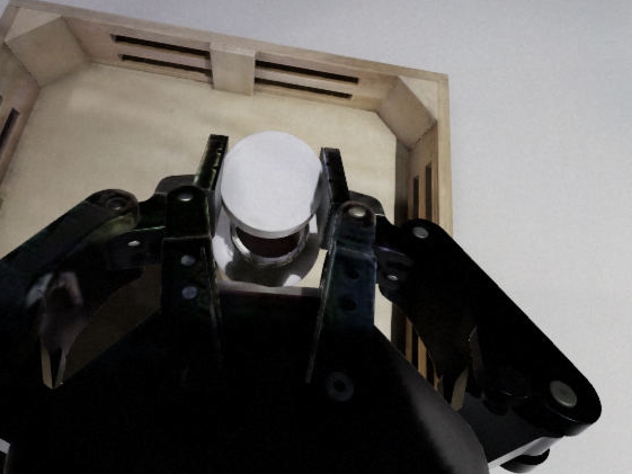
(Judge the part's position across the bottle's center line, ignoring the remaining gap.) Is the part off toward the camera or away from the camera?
away from the camera
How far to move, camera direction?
7 mm toward the camera.
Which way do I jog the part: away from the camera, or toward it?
toward
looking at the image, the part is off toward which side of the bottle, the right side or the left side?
the left side
